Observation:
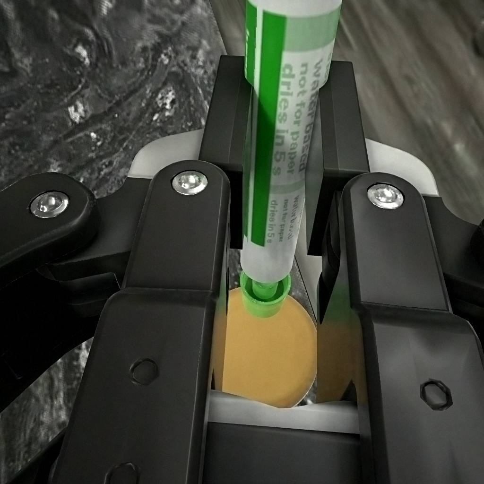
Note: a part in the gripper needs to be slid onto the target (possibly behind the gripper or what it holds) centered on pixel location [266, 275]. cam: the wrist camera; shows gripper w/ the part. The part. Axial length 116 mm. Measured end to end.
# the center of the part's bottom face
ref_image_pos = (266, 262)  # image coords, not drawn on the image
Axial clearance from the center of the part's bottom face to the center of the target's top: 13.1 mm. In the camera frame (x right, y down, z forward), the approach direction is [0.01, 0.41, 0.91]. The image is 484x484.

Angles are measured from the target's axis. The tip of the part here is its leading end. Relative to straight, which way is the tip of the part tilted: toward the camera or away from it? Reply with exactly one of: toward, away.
toward
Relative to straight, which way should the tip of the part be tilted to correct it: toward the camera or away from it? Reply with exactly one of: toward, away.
away
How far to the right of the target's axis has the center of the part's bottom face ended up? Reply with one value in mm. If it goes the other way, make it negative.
0
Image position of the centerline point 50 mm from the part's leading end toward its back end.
(279, 137)
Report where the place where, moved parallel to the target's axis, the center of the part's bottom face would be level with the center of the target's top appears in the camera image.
(264, 275)
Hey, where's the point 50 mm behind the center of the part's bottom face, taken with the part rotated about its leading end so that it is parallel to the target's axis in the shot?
(276, 179)
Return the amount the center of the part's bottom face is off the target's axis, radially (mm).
1 mm
